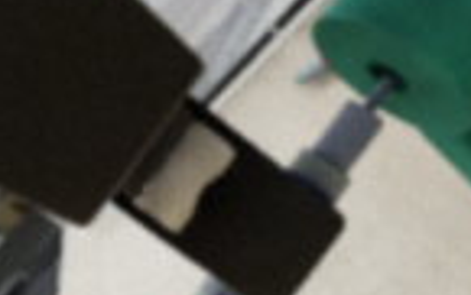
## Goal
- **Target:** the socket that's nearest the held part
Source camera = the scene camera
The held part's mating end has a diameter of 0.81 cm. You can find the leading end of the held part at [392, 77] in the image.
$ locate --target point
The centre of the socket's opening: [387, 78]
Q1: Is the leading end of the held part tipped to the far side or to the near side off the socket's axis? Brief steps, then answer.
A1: If it were straight, the held part would be seen about 68° from end-on
It's seen about 76° from end-on
Its tail end leans 76 - 68 = 8° to the far side, so its leading end points to the near side
=> Near side
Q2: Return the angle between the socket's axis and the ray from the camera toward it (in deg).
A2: 68
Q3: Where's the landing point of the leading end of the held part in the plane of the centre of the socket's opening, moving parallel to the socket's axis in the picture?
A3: [392, 77]
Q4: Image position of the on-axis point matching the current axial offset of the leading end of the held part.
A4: [387, 78]
